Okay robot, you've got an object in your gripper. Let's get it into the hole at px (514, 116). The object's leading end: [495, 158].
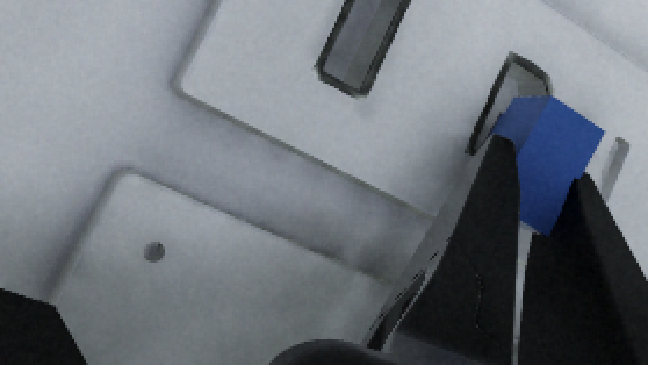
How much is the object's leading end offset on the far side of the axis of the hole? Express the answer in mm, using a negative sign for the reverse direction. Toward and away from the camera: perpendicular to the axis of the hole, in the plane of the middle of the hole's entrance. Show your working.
Leading end at [495, 158], hole at [514, 116]
Gap along the axis ≈ 3.6 mm
Pushed straight in, it lands at [486, 157]
Its miss has a component of 23.4 px towards the camera
Scale that way ≈ 4.21 px/mm
Offset = 23.4 / 4.21 = 5.6 mm
Final answer: -5.6

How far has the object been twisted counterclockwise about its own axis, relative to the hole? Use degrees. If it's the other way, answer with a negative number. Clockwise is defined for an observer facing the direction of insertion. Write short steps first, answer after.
Across its leading end, its midline runs from [475, 195] to [516, 122]
Matched to the hole, that would run from [478, 196] to [513, 121]
So it's rolled about 5° clockwise
Final answer: -5

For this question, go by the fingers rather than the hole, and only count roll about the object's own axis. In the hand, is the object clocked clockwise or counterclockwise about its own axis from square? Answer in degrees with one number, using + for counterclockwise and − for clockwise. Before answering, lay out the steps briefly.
Across its leading end, its midline runs from [475, 195] to [516, 122]
Square in the fingers, that would run from [480, 198] to [511, 120]
So it's rolled about 8° clockwise
Final answer: -8

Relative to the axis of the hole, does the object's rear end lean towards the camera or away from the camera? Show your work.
Leading end at [495, 158]
20 mm back along its center line: [535, 164]
If it were straight, that would be at [554, 168]
The difference has a component of 17.9 px towards the camera
At about 4.64 px/mm, that's 17.9 / 4.64 = 3.9 mm
Its rear end leans asin(3.9 / 20) = 11° that way, so its leading end points away from the camera
Final answer: towards
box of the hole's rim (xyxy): [475, 61, 549, 165]
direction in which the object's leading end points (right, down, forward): [-0.32, -0.03, 0.95]
